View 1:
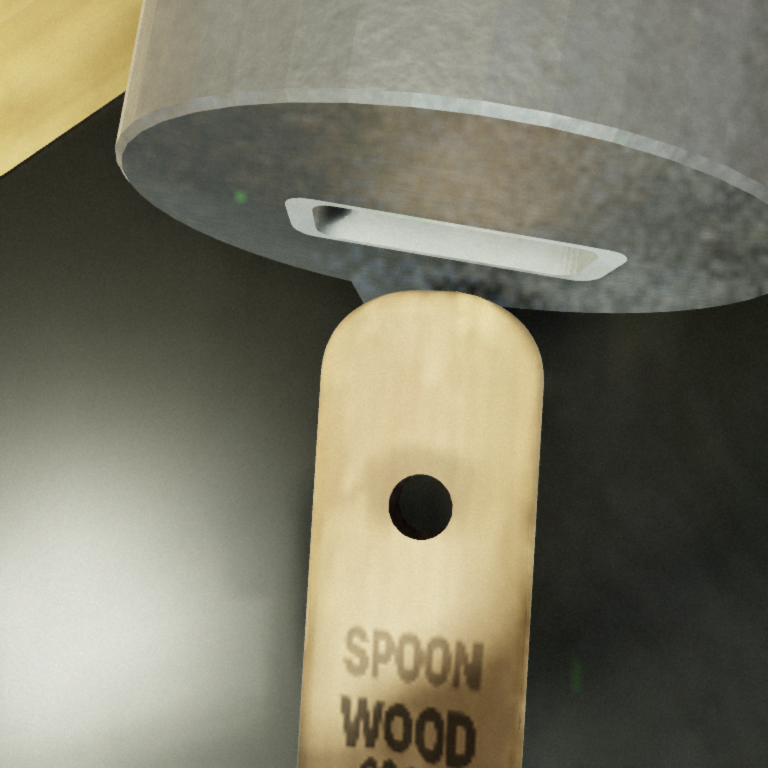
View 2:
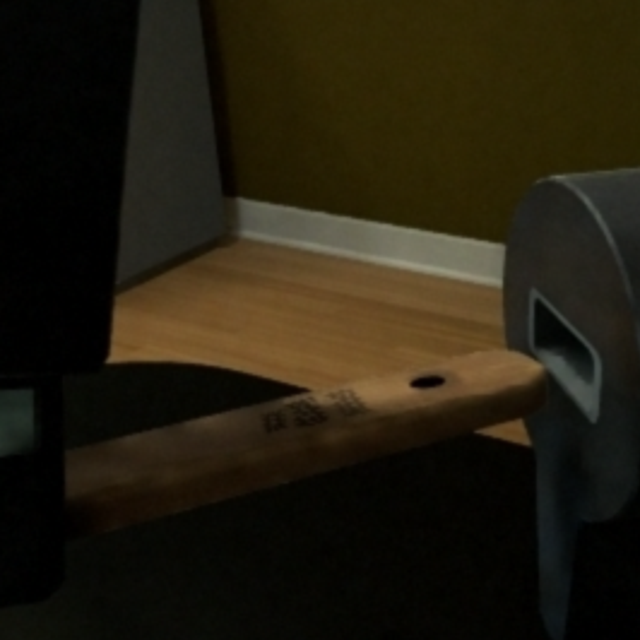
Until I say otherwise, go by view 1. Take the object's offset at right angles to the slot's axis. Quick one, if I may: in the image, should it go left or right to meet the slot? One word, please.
right
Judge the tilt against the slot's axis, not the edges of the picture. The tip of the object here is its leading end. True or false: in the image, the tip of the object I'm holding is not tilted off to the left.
False
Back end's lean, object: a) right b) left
a
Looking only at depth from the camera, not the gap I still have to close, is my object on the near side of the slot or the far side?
It's on the far side.
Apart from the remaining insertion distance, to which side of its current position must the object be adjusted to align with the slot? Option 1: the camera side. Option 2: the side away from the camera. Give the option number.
1
